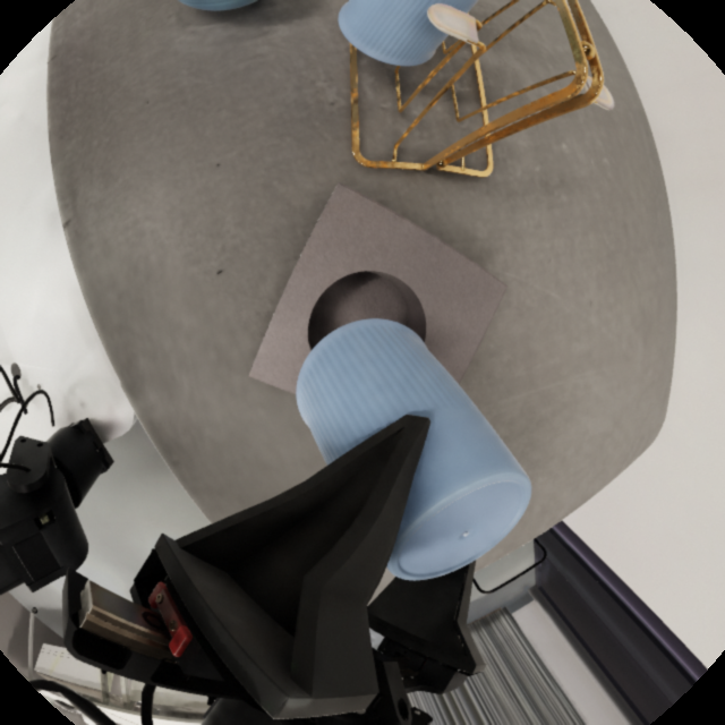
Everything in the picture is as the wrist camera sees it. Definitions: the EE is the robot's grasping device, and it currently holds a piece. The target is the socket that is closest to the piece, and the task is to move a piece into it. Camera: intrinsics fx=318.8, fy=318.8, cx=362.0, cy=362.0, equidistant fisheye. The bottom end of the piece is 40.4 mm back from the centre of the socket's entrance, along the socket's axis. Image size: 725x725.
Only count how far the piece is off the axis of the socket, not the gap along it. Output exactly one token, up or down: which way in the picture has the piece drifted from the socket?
down

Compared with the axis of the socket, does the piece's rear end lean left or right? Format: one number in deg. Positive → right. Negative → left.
+4.1

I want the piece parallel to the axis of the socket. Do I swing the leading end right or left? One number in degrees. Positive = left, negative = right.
-4.1

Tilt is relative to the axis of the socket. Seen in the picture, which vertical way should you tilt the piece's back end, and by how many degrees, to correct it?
Up, 7.4°

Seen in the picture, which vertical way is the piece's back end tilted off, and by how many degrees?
Down, 7.4°
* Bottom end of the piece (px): [367, 387]
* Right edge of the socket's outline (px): [426, 330]
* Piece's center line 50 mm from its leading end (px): [401, 438]
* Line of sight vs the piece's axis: 33.8°
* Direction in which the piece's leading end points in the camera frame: [-0.29, -0.40, 0.87]
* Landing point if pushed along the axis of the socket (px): [354, 366]
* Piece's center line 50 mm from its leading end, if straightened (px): [394, 427]
